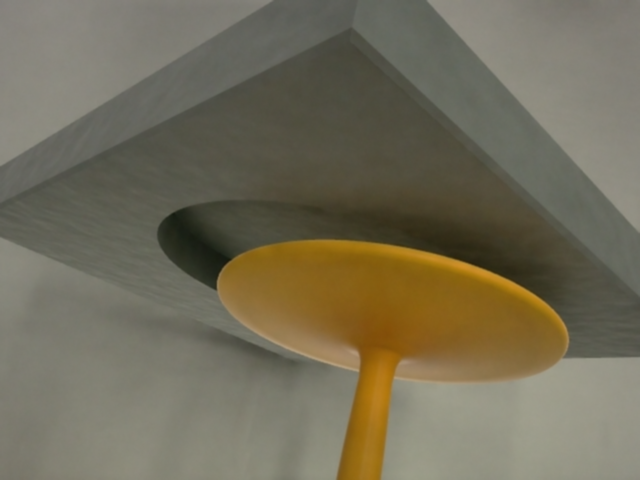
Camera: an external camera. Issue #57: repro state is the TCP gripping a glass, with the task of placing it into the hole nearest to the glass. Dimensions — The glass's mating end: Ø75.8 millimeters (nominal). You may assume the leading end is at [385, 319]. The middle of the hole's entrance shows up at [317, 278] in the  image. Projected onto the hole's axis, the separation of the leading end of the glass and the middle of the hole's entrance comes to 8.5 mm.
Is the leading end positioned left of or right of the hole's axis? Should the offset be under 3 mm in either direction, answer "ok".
Right

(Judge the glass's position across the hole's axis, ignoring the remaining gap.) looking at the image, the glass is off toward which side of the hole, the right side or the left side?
the right side

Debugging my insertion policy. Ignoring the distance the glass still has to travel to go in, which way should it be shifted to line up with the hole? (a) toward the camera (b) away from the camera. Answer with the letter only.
b

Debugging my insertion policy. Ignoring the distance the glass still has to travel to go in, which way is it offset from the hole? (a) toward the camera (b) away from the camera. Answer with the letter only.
a

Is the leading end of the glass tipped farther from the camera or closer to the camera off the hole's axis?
Farther

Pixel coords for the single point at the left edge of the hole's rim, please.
[160, 247]

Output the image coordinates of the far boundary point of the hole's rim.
[315, 322]

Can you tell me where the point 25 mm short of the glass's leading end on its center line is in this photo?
[366, 433]

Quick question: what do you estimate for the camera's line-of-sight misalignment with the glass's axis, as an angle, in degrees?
70°

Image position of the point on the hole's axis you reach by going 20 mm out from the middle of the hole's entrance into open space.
[299, 360]

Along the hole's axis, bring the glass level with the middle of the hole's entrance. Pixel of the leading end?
[391, 284]

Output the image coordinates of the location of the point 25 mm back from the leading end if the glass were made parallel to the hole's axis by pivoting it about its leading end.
[366, 434]

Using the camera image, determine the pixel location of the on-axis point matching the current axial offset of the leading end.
[309, 312]
